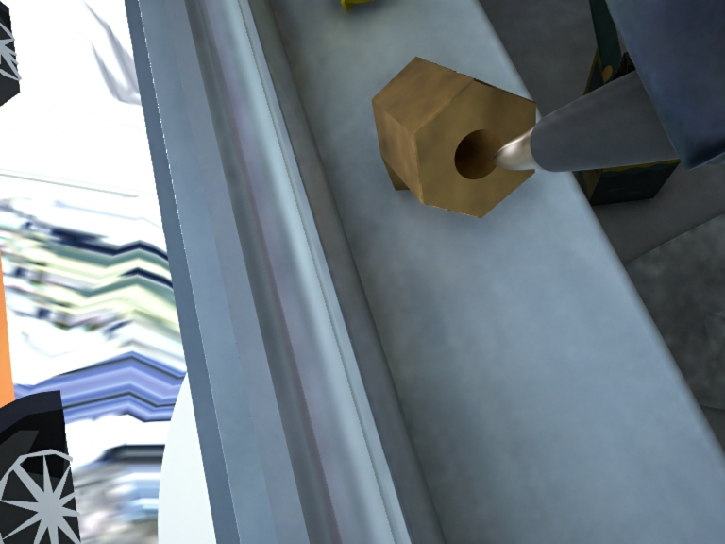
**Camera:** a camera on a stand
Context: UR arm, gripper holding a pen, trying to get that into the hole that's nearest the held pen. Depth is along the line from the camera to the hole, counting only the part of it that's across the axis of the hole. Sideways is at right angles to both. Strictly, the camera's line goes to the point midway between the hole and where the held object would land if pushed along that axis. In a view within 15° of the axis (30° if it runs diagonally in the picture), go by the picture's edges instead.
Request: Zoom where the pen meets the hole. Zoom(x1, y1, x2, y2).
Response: zoom(400, 70, 590, 260)
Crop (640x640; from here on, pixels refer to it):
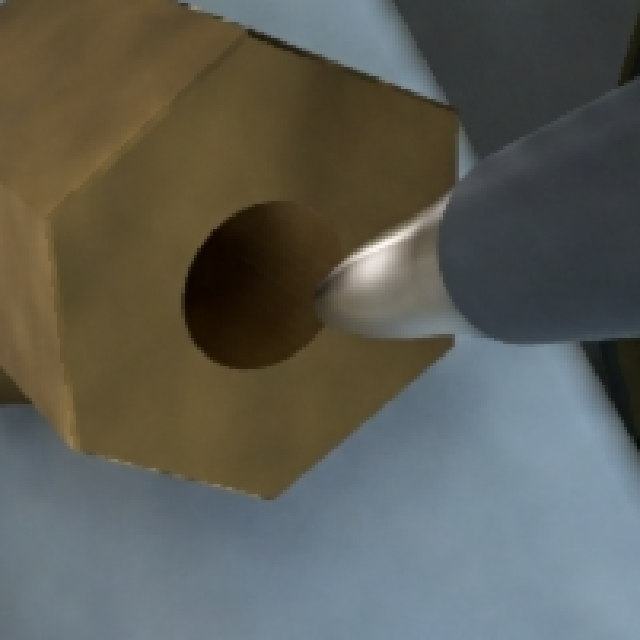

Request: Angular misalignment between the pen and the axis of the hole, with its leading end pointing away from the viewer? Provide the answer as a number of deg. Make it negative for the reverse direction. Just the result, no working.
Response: 18

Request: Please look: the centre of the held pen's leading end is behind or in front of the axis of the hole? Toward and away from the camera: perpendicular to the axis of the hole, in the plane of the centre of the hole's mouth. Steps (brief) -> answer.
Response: Leading end at (337, 302), hole at (263, 287)
Gap along the axis ≈ 10.3 mm
Pushed straight in, it lands at (270, 258)
Its miss has a component of 11.3 px toward the viewer
Scale that way ≈ 11.93 px/mm
Offset = 11.3 / 11.93 = 0.9 mm
Answer: In front

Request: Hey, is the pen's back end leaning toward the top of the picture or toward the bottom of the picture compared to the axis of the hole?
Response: Up

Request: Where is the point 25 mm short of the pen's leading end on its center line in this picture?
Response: (544, 241)

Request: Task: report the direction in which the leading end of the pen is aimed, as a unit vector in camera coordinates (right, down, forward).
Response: [-0.13, -0.11, 0.99]

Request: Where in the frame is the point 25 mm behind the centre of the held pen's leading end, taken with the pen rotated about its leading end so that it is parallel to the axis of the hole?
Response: (559, 447)
